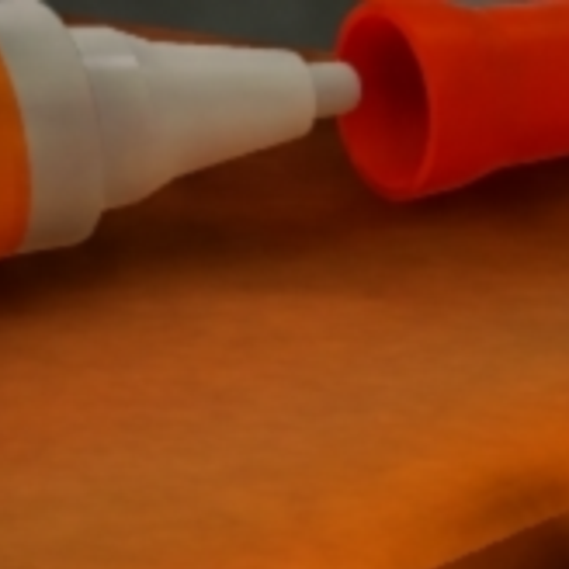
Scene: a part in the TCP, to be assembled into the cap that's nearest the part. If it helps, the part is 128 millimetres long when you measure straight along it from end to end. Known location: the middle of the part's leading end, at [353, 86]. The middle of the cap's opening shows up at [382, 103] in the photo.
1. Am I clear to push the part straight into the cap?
Yes. It's lined up and straight, so slide it straight in.
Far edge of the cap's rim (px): [340, 108]
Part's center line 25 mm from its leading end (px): [36, 125]
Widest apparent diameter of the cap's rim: 174 px
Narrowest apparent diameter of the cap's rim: 87 px
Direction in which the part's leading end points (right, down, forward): [0.78, -0.27, 0.56]
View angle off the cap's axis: 58.7 deg
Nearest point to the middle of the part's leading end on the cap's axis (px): [354, 107]
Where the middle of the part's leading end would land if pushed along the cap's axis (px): [382, 82]
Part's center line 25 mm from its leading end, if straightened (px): [35, 127]
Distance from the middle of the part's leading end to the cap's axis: 2 mm
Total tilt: 0.6 deg
